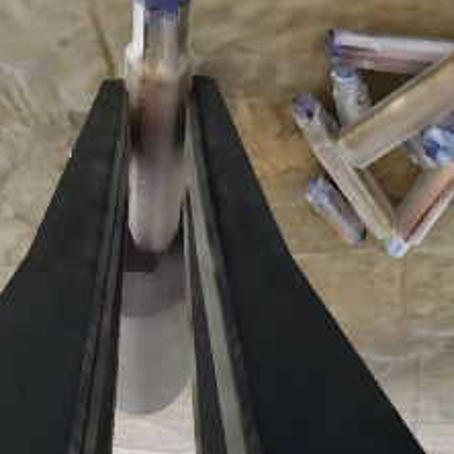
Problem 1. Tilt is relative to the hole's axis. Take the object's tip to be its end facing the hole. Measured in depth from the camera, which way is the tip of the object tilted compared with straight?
Away from the camera
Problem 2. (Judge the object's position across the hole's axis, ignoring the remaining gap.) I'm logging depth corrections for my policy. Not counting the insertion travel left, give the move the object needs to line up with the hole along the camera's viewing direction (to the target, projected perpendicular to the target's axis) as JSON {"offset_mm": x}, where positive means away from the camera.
{"offset_mm": -2}
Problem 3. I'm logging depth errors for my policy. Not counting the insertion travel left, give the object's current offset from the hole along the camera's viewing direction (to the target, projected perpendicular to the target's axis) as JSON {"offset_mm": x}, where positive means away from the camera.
{"offset_mm": 2}
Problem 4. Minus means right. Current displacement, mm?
-3 mm
